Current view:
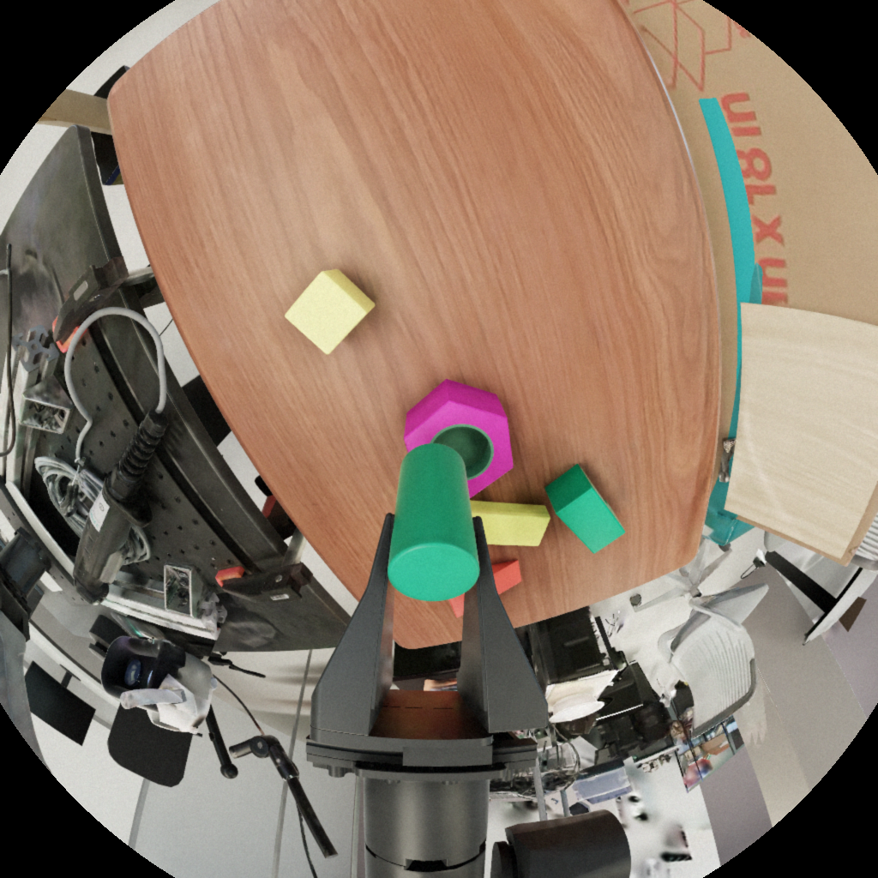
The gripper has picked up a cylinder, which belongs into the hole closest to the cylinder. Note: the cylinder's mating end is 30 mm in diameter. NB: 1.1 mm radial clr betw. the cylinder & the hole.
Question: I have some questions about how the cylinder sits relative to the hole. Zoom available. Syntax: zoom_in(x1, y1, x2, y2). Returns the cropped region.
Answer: zoom_in(320, 340, 590, 610)
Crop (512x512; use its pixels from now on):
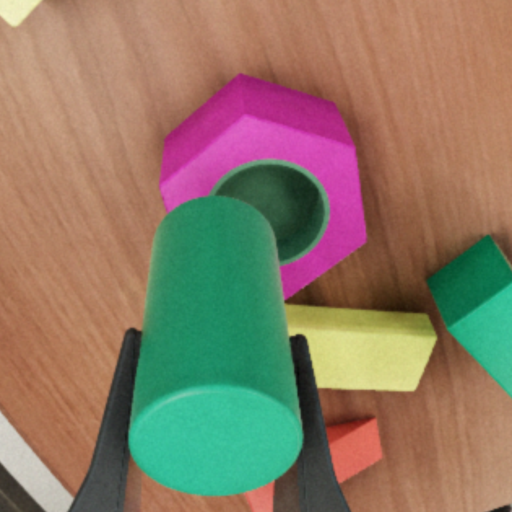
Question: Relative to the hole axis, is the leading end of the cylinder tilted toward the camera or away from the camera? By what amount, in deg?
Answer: away, 1°
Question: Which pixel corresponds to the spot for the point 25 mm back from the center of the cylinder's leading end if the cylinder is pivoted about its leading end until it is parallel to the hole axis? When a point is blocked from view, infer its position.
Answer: (215, 315)
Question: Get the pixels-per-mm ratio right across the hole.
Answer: 3.6
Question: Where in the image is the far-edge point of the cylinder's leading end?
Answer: (219, 297)
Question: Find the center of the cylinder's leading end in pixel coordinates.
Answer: (214, 248)
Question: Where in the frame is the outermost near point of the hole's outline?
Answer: (263, 164)
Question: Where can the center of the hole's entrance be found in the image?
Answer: (267, 216)
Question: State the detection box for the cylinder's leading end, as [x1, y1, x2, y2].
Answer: [152, 193, 275, 297]
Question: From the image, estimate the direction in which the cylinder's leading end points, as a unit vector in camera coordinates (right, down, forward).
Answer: [-0.02, -0.47, 0.88]
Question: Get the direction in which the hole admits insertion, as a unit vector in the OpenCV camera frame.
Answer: [-0.03, -0.48, 0.87]
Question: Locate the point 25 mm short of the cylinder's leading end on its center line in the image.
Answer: (215, 313)
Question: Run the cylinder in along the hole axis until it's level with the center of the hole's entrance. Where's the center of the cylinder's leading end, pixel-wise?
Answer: (213, 199)
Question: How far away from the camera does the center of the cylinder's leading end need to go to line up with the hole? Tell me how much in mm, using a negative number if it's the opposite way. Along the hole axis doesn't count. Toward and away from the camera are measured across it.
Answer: 6.8
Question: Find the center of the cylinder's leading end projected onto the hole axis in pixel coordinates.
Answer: (274, 266)
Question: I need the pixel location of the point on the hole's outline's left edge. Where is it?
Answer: (208, 221)
